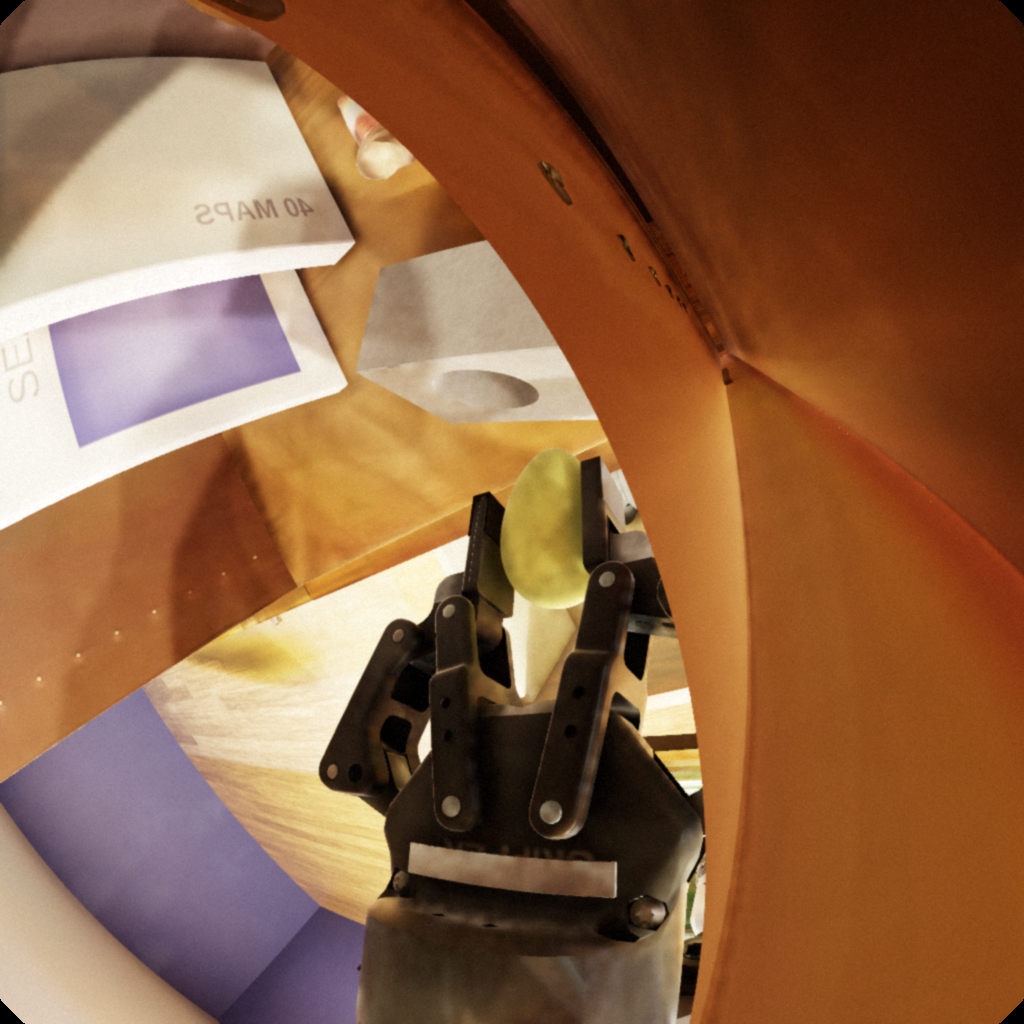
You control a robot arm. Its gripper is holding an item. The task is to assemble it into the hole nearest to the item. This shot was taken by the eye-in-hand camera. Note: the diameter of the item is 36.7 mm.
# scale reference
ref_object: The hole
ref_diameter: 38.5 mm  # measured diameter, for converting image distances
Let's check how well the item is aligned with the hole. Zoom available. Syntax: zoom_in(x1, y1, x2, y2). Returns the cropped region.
zoom_in(410, 240, 790, 620)
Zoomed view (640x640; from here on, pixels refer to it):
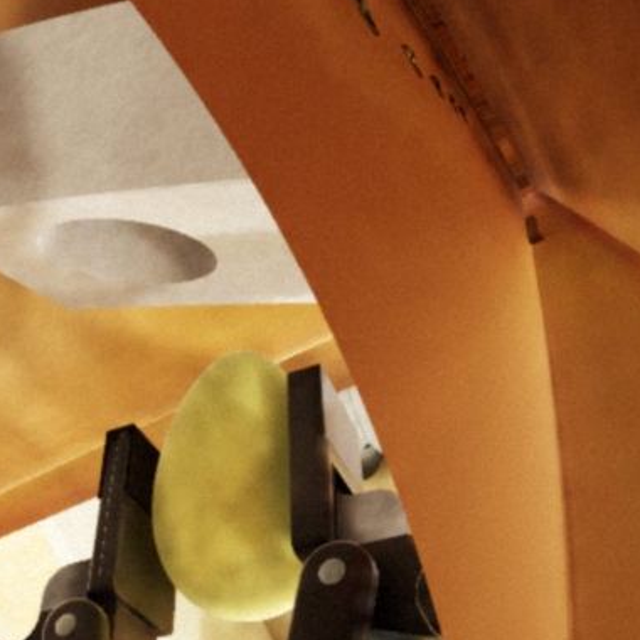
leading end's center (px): (242, 352)
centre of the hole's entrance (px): (126, 254)
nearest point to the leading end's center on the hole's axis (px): (115, 340)
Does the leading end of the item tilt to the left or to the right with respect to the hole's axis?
left
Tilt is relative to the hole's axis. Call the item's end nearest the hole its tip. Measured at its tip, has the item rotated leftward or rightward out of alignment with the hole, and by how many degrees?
Leftward, 7°
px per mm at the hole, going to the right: 4.7
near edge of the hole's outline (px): (123, 219)
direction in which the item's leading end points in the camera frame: [-0.01, -0.99, 0.16]
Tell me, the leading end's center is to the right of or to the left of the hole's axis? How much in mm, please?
26.2 mm right
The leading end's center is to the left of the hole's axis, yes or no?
no
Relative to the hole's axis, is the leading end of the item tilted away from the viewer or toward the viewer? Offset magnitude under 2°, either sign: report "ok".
away
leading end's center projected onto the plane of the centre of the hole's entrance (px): (251, 264)
